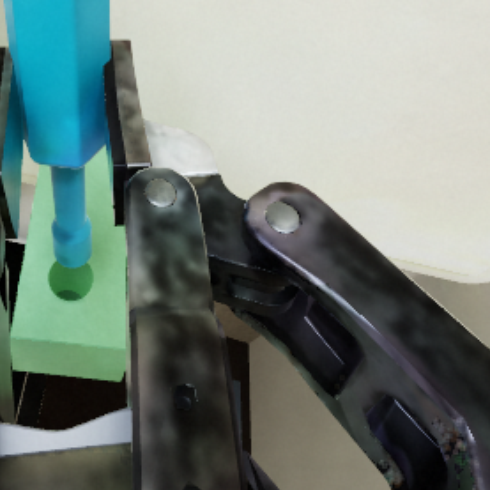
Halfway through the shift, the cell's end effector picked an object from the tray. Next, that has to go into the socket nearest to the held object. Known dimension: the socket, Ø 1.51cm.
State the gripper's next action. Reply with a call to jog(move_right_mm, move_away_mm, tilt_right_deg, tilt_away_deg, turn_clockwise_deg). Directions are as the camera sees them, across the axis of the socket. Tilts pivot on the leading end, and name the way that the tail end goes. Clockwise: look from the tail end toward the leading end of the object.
jog(0.3, -1.6, 5, -6, 0)
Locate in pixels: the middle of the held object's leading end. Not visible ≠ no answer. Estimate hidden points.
(73, 250)
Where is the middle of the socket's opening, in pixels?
(70, 277)
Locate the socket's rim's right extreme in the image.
(93, 280)
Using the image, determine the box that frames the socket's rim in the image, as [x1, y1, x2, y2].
[48, 255, 93, 301]
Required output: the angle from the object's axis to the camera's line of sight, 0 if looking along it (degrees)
31.2 deg
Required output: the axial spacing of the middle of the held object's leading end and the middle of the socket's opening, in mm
16.4 mm
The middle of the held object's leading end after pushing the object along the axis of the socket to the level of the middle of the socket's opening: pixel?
(70, 272)
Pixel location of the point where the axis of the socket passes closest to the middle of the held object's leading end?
(73, 255)
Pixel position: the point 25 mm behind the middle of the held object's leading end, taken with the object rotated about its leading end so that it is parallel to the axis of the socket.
(77, 210)
